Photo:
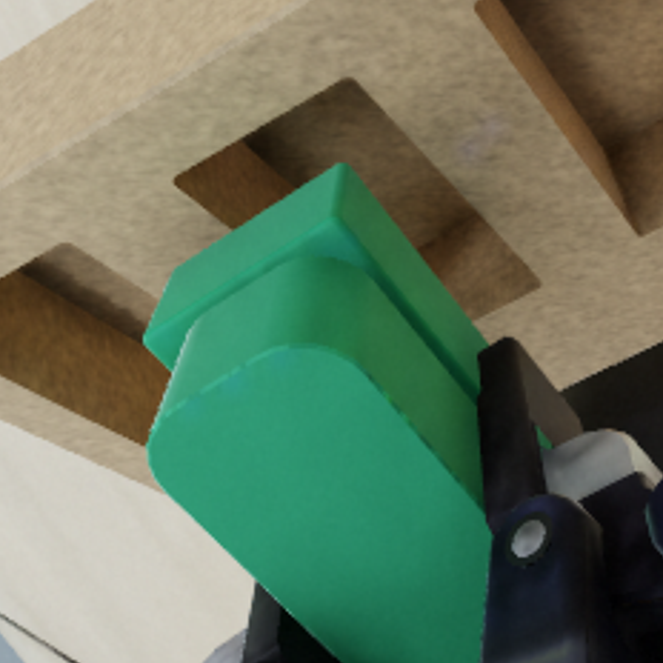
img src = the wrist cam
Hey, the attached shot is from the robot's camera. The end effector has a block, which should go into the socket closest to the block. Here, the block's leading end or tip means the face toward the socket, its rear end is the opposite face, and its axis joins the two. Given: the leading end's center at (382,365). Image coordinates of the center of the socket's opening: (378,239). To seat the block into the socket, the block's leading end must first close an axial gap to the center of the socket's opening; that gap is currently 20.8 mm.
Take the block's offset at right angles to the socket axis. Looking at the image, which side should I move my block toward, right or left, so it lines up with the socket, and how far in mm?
Right, 2.5 mm
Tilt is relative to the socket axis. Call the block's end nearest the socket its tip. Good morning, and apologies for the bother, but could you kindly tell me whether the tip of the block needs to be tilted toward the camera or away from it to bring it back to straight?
Toward
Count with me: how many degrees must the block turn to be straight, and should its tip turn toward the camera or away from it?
22 degrees, toward the camera.
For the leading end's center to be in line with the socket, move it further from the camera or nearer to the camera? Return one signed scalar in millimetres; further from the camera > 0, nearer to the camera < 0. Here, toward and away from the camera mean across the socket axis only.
-5.6
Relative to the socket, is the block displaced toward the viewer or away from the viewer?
Away from the viewer
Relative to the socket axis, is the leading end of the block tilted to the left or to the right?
Right
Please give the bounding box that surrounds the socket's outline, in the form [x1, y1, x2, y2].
[167, 74, 545, 359]
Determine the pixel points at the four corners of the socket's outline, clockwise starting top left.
(167,180), (350,74), (545,285), (398,359)
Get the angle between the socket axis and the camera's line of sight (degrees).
49
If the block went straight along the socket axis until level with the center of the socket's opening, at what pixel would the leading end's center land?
(366,263)
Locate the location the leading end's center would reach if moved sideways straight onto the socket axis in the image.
(395,342)
